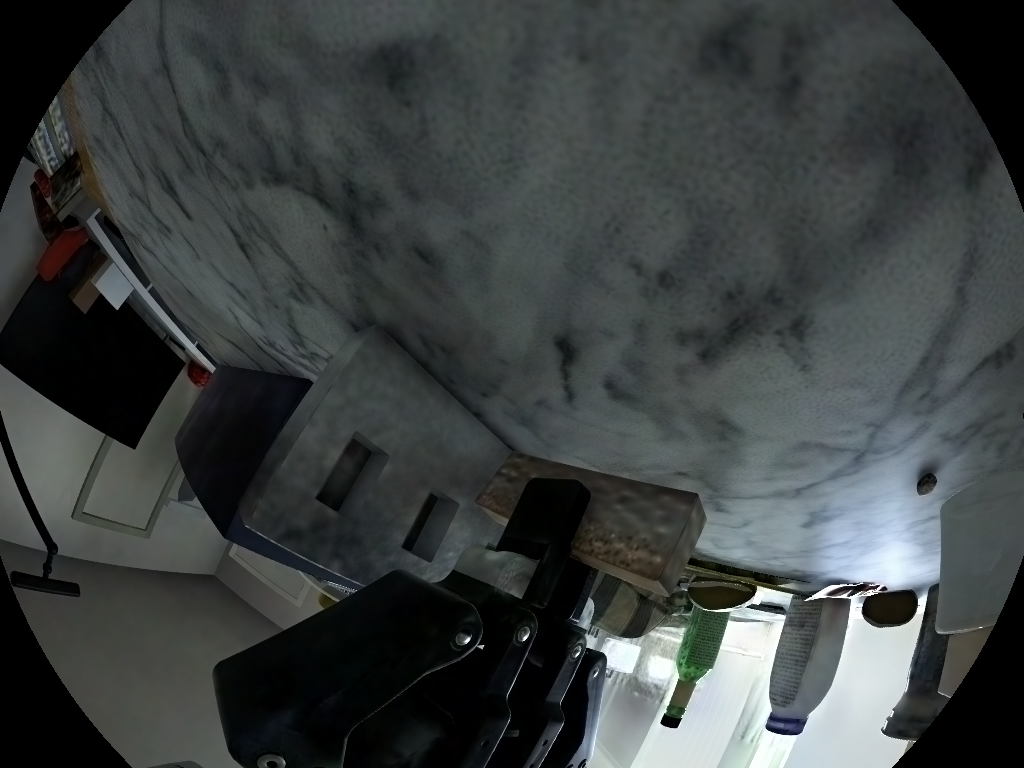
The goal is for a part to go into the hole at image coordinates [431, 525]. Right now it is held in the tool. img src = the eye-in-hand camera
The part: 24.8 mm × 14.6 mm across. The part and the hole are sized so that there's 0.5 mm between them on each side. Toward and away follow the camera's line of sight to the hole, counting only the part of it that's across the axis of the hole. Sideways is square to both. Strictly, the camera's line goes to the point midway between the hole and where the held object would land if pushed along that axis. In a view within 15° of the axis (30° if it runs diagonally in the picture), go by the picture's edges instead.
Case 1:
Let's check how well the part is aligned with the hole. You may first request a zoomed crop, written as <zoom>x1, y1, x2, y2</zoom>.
<zoom>320, 220, 840, 740</zoom>
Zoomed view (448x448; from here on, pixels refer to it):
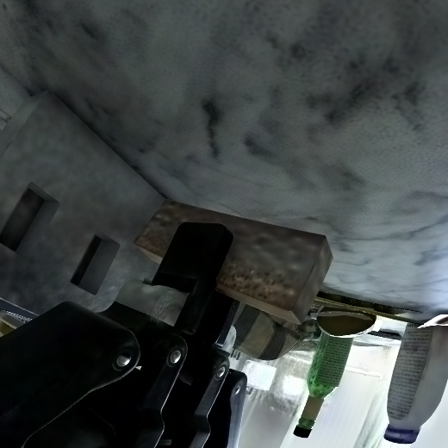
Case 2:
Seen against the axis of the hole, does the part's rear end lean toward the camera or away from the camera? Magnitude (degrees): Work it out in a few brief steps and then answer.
If it were straight, the part would be seen about 46° from end-on
It's seen about 41° from end-on
Its rear end leans 46 - 41 = 5° toward the camera, so its leading end points away from the camera
=> toward, 5°
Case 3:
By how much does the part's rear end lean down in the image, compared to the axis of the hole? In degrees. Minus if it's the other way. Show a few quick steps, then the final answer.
Leading end at (158, 229)
50 mm back along its center line: (249, 261)
If it were straight, that would be at (260, 245)
The difference has a component of 18.9 px down in the image
At about 2.89 px/mm, that's 18.9 / 2.89 = 6.5 mm
Its rear end leans asin(6.5 / 50) = 7° that way, so its leading end points up in the image
=> 7
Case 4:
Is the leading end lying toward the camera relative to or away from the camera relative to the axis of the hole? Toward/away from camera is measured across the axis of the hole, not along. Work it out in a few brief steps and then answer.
Leading end at (158, 229), hole at (96, 263)
Gap along the axis ≈ 11.6 mm
Pushed straight in, it lands at (140, 225)
Its miss has a component of 32.4 px away from the camera
Scale that way ≈ 1.72 px/mm
Offset = 32.4 / 1.72 = 18.8 mm
=> away
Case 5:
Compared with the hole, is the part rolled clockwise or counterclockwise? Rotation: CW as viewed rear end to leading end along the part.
clockwise
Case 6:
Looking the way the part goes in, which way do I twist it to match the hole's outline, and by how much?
Counterclockwise, 7°
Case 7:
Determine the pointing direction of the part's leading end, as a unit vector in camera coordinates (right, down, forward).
[-0.62, -0.03, 0.78]
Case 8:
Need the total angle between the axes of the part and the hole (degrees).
9°
